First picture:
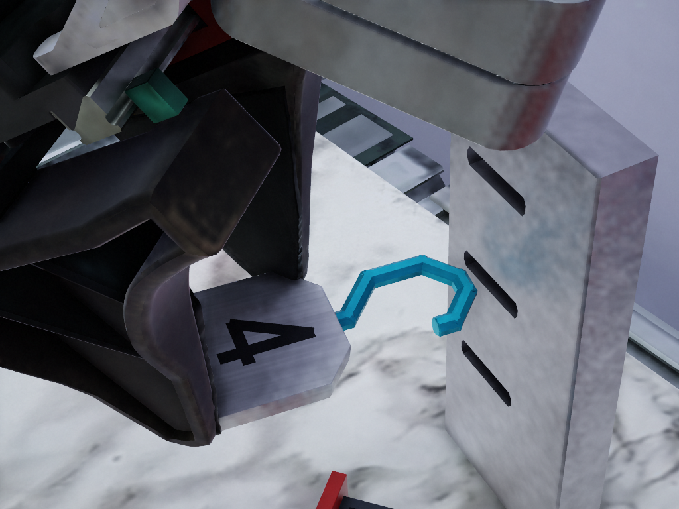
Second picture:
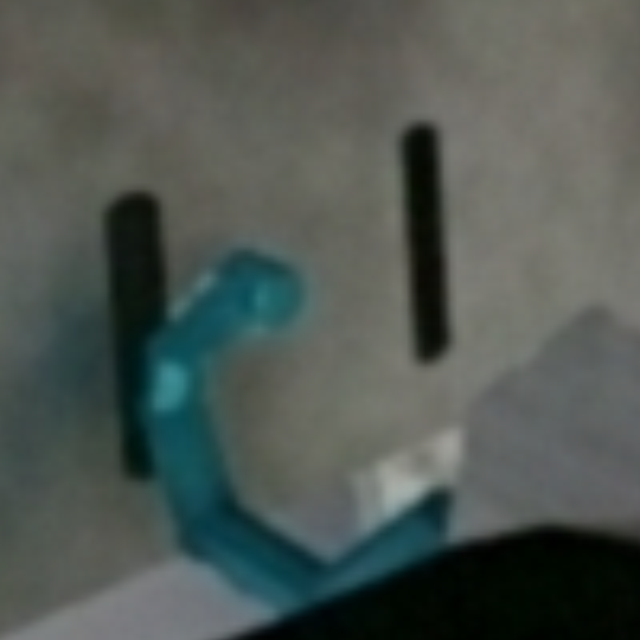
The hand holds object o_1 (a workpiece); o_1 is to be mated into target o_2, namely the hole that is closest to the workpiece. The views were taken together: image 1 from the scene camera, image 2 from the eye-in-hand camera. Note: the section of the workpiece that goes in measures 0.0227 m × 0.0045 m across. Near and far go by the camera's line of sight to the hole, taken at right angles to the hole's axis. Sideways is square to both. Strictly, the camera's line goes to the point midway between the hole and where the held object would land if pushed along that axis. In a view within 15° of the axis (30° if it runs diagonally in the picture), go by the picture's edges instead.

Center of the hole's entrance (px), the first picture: x=490, y=283
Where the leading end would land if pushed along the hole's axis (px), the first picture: x=487, y=276
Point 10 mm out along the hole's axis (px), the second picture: x=217, y=361
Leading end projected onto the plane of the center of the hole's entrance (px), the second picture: x=127, y=357
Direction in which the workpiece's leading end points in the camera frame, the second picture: [-0.69, -0.10, 0.72]
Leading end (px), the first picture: x=471, y=282
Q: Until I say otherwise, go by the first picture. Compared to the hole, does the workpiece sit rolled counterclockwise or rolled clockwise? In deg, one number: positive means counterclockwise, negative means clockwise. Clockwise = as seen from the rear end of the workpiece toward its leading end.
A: -11
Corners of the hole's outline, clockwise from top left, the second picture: x=101, y=199, x=158, y=185, x=180, y=467, x=125, y=490
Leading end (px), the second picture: x=160, y=368
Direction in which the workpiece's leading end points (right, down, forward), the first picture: [0.92, -0.25, 0.29]
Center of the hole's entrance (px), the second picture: x=142, y=336
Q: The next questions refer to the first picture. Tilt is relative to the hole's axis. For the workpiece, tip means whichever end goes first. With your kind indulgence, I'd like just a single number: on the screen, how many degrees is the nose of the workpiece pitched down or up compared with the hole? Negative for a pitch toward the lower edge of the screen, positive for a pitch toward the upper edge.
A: -6°
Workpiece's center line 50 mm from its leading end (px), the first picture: x=276, y=339
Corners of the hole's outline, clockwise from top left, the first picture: x=464, y=247, x=518, y=305, x=516, y=321, x=463, y=263
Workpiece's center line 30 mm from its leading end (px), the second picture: x=418, y=513
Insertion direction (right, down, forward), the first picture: [0.88, -0.34, 0.32]
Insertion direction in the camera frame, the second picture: [-0.72, -0.01, 0.69]
